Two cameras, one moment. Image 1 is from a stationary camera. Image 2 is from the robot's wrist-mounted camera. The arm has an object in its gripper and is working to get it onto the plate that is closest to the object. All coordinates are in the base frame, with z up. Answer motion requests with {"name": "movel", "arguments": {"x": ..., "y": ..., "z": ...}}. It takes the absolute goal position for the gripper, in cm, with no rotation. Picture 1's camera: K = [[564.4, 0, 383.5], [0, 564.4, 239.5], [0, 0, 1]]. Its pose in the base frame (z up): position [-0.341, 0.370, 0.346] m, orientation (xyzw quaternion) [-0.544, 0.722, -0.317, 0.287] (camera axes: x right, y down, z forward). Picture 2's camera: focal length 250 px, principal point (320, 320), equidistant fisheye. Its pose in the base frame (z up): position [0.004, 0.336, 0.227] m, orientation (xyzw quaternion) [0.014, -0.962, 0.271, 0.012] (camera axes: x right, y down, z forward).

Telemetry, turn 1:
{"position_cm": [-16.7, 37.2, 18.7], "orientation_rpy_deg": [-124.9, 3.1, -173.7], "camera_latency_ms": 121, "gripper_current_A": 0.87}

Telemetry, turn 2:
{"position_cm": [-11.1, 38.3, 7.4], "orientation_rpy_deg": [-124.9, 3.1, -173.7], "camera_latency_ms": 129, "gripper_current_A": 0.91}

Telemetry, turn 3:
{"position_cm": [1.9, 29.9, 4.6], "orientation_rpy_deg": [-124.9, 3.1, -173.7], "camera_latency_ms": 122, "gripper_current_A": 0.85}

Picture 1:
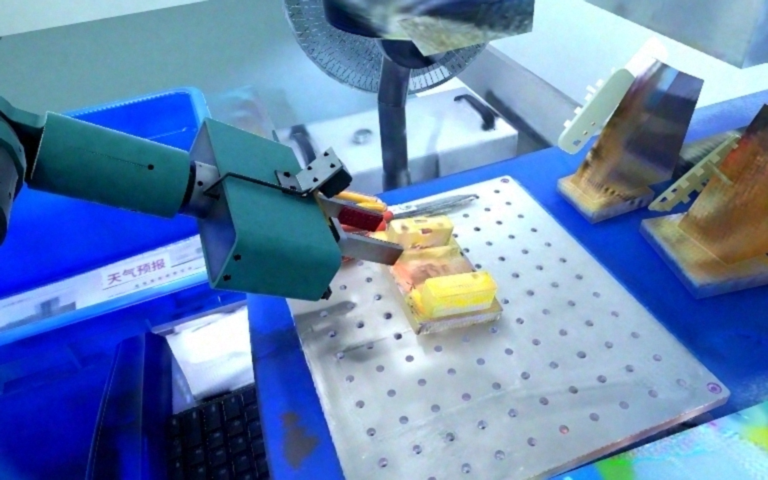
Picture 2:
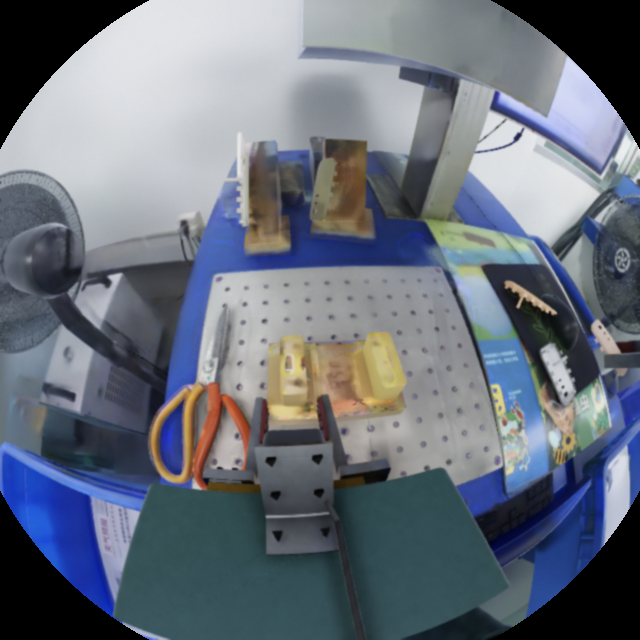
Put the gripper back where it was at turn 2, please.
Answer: {"name": "movel", "arguments": {"x": -11.1, "y": 38.3, "z": 7.4}}
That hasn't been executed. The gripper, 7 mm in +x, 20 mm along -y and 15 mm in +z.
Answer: {"name": "movel", "arguments": {"x": 2.6, "y": 27.9, "z": 6.1}}
